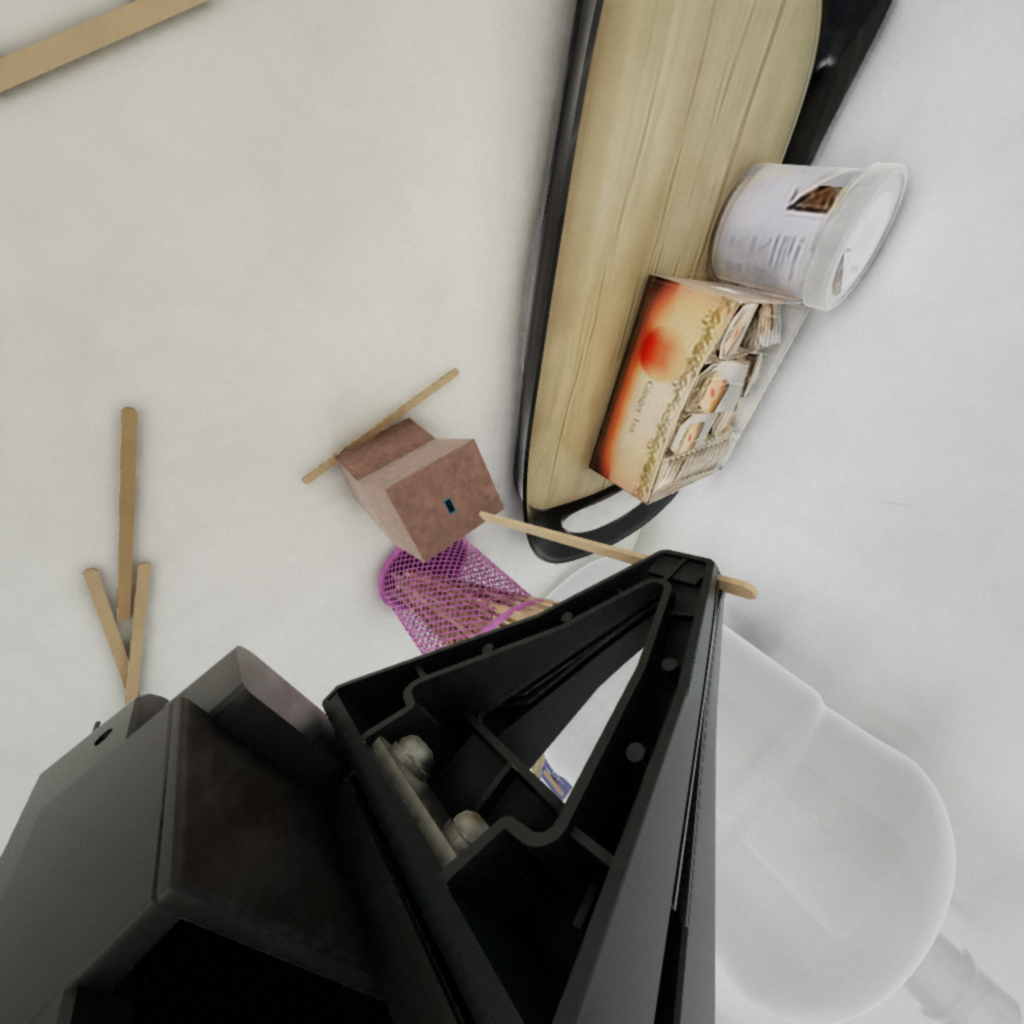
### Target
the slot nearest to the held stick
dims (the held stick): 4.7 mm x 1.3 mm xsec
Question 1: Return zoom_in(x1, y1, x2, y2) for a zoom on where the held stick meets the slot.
zoom_in(400, 450, 520, 570)
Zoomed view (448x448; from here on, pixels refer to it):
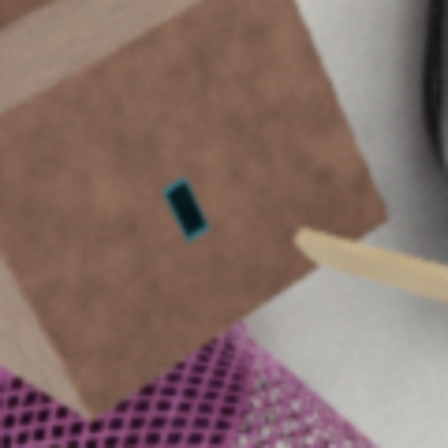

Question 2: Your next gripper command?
Turn the held stick 16° clockwise, as seen from its rear end. Then guide it straight in.
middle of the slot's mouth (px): [186, 209]
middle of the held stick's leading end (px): [304, 244]
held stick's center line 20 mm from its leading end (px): [407, 273]
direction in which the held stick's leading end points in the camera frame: [-0.57, -0.14, 0.81]
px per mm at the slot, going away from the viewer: 7.2
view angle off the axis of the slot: 27°
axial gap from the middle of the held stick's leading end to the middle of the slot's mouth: 30 mm
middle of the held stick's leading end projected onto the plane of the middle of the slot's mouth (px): [184, 208]
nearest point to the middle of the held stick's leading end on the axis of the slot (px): [306, 245]
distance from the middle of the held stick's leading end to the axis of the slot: 0 mm
